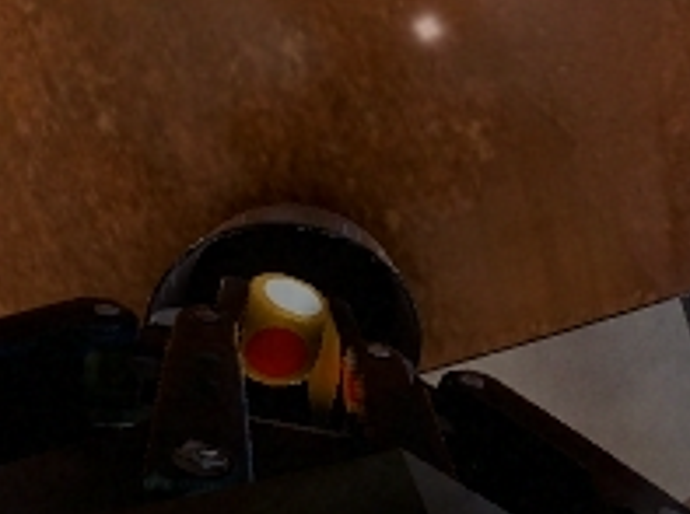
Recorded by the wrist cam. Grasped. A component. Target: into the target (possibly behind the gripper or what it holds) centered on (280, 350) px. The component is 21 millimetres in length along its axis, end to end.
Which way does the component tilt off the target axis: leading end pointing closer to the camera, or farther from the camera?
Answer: closer
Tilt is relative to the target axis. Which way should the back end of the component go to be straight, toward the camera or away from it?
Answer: Toward the camera, by 5°.
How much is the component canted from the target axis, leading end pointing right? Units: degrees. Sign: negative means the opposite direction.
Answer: -5
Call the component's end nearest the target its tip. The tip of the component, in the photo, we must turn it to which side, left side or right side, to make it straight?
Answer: right
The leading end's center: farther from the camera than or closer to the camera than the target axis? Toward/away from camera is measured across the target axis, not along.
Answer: closer
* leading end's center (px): [280, 307]
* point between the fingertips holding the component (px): [278, 322]
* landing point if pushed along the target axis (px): [285, 287]
